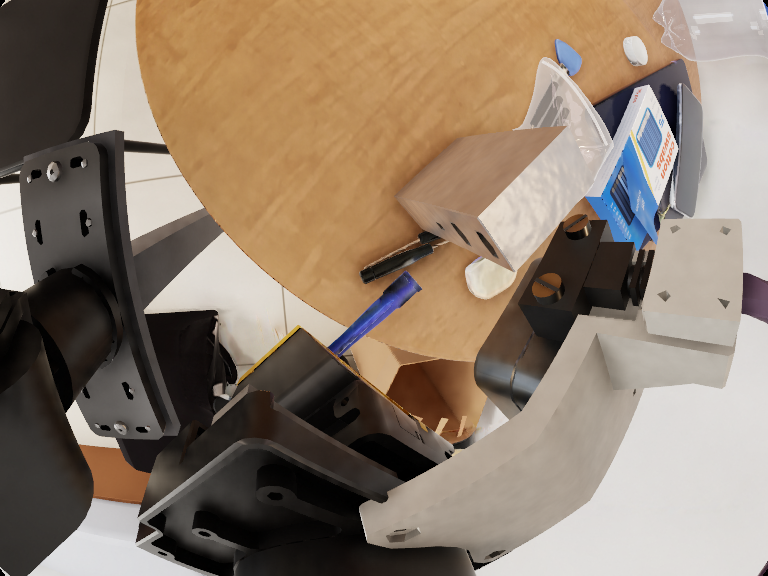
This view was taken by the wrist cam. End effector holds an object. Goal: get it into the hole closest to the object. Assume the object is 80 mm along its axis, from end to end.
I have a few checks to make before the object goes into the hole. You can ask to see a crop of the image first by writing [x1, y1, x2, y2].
[340, 200, 520, 380]
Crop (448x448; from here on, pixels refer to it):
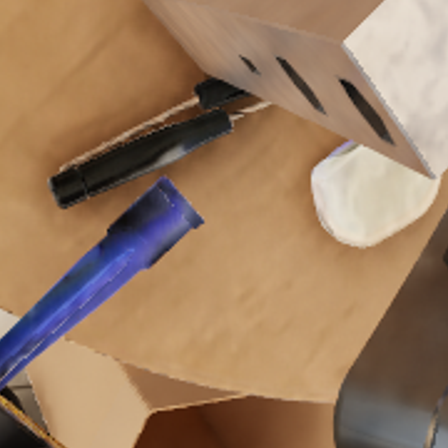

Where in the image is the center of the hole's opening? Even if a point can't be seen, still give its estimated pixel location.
[301, 85]

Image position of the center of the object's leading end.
[184, 198]

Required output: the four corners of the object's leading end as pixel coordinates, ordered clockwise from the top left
[163, 173], [168, 178], [206, 222], [199, 216]

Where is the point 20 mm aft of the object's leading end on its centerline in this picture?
[101, 274]

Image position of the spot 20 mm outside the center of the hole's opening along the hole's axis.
[219, 167]

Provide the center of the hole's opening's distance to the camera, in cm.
14.0 cm

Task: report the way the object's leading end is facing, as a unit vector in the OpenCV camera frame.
[0.74, -0.68, -0.03]

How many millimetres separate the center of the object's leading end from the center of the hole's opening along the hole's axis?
27 mm

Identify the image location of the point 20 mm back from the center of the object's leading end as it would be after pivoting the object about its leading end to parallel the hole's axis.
[103, 277]

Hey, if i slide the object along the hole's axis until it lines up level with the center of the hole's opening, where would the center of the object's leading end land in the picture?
[293, 90]

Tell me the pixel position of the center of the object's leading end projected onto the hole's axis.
[187, 198]

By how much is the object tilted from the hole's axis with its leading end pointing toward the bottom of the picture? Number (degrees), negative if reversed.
+2

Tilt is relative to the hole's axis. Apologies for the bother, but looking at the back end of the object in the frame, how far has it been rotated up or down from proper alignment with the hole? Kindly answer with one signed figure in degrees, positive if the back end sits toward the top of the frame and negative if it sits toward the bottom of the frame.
+2°

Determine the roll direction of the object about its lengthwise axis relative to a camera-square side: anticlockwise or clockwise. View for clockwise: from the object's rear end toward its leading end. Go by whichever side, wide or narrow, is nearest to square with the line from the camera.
Clockwise

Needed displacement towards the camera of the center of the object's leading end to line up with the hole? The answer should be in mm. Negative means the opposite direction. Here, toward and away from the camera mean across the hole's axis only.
+7

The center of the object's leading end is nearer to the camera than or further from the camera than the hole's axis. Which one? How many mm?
Further, 7 mm
